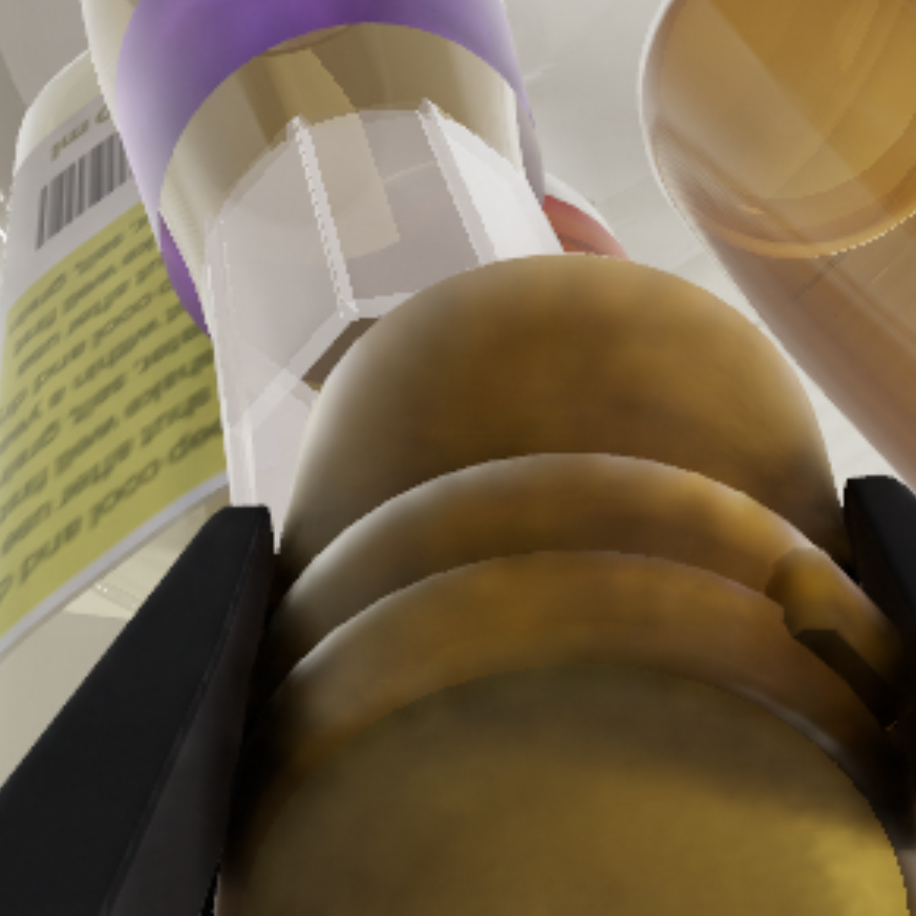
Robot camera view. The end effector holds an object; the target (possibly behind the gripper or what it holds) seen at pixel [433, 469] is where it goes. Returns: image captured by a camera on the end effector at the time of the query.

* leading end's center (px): [562, 486]
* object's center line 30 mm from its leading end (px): [573, 896]
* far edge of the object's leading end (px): [632, 703]
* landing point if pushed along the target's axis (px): [535, 420]
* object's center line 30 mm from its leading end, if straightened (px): [715, 868]
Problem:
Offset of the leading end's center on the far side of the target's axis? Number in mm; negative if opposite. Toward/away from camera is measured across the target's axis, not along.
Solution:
-0.5
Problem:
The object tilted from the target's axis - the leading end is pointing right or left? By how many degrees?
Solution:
right, 13°
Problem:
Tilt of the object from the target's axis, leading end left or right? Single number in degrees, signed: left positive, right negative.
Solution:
-13
